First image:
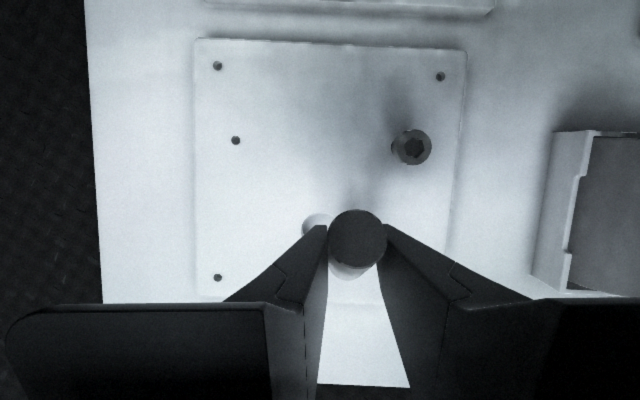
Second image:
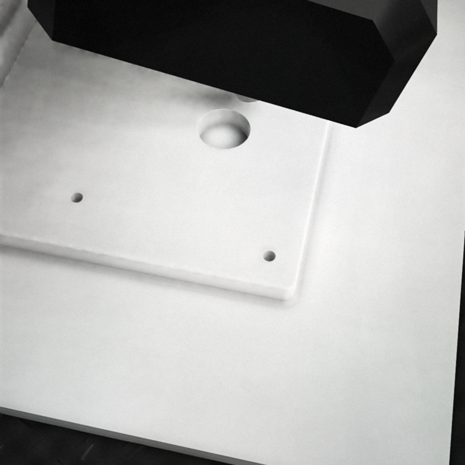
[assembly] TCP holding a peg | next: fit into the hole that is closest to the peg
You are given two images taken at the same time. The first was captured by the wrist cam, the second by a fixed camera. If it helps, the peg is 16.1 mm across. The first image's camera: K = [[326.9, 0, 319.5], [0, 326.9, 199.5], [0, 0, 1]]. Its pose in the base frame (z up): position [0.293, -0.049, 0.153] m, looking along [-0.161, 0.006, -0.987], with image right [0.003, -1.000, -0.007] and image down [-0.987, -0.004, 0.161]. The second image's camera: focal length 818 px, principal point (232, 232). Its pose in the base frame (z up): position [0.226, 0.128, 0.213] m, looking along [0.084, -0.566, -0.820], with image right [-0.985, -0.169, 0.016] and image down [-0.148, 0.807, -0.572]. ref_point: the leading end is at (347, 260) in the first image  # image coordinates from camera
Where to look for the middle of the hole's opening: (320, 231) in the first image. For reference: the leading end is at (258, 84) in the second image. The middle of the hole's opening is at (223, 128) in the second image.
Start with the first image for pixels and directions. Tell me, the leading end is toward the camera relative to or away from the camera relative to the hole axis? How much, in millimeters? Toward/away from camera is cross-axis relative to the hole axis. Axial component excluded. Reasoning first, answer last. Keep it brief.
The first image: leading end at (347, 260), hole at (320, 231)
The second image: leading end at (258, 84), hole at (223, 128)
Let g be the gap along the axis, d the offset away from the first image's camera, and s the offset to the right in the first image
s ≈ 9.6 mm
In the first image it looks 11.7 mm out along the axis: 0.25 g + 0.96 d - 0.13 s = 11.7
In the second image it looks 14.1 mm out along the axis: 0.67 g - 0.04 d + 0.74 s = 14.1
Solving: g = 11.1 mm, d = 10.6 mm
Answer: away, 10.6 mm

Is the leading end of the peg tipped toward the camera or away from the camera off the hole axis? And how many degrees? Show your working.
Leading end at (347, 260)
30 mm back along its center line: (352, 249)
If it were straight, that would be at (354, 293)
The difference has a component of 40.0 px toward the camera
At about 2.98 px/mm, that's 40.0 / 2.98 = 13.4 mm
Its tail end leans asin(13.4 / 30) = 27° that way, so its leading end points away from the camera
Answer: away, 27°
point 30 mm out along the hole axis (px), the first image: (320, 253)
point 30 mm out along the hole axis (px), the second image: (224, 59)
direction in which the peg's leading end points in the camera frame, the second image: [0.43, 0.56, 0.71]
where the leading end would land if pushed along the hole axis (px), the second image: (257, 108)
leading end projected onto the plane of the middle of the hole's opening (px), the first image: (345, 252)
